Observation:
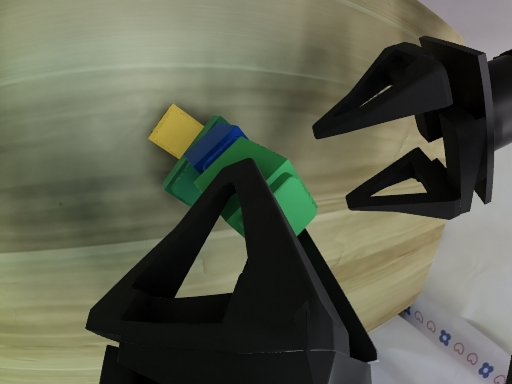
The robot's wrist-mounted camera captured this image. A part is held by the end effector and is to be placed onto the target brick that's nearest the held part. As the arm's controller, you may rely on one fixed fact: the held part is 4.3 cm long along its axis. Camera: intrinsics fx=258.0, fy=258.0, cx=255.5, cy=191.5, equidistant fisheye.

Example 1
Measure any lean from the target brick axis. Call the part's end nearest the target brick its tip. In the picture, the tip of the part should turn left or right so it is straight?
right

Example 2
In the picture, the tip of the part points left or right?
left

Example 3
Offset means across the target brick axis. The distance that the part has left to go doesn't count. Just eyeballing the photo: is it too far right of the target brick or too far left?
It's too far left.

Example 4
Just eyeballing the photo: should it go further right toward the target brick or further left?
It should go further right.

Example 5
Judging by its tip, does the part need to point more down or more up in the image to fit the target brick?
down

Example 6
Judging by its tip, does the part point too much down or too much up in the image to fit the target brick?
up

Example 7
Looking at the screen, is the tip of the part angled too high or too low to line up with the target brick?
Too high

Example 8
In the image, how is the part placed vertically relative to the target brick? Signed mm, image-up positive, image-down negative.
-4 mm
